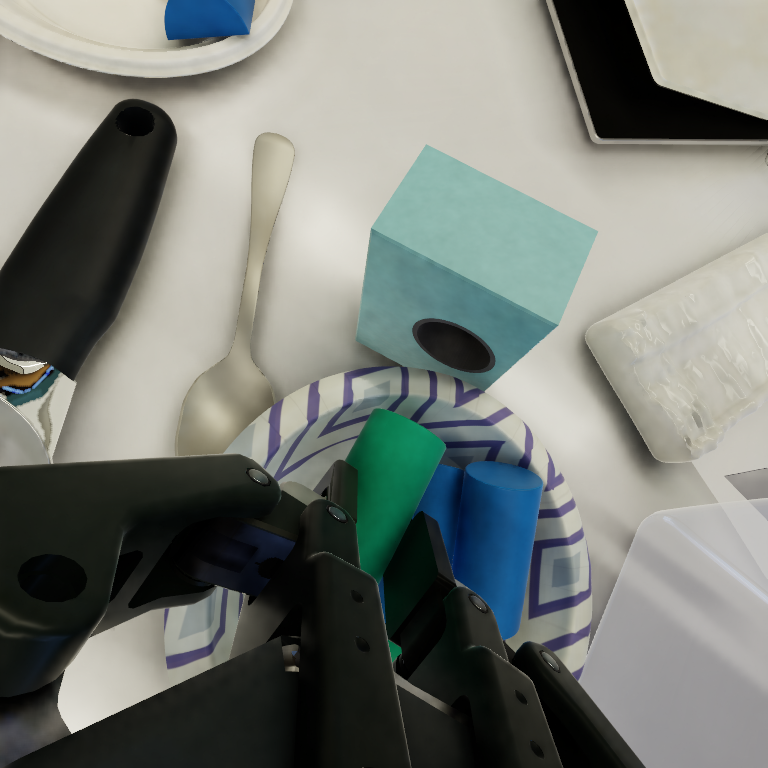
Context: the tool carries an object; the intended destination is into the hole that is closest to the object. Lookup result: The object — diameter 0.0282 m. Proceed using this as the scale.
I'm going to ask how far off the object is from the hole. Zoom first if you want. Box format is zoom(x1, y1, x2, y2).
zoom(290, 270, 590, 570)
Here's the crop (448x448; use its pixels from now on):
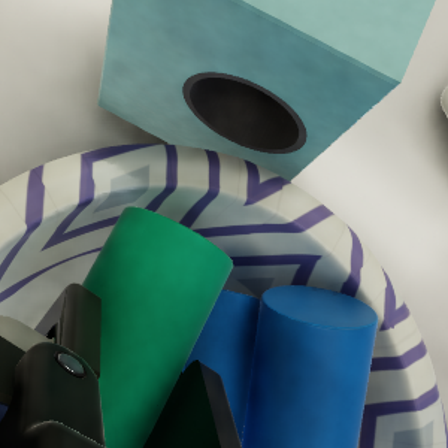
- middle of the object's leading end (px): [178, 236]
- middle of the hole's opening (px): [242, 115]
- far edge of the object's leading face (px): [173, 246]
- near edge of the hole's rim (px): [256, 88]
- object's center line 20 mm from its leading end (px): [137, 314]
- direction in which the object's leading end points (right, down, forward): [0.47, -0.85, 0.25]
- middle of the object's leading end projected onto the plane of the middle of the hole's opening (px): [241, 114]
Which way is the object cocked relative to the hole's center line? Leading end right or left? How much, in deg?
1° right
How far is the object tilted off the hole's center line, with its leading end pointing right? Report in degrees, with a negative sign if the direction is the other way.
1
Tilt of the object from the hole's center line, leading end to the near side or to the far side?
near side
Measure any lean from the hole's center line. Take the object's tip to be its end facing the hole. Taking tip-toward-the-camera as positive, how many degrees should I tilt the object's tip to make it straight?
-5 degrees
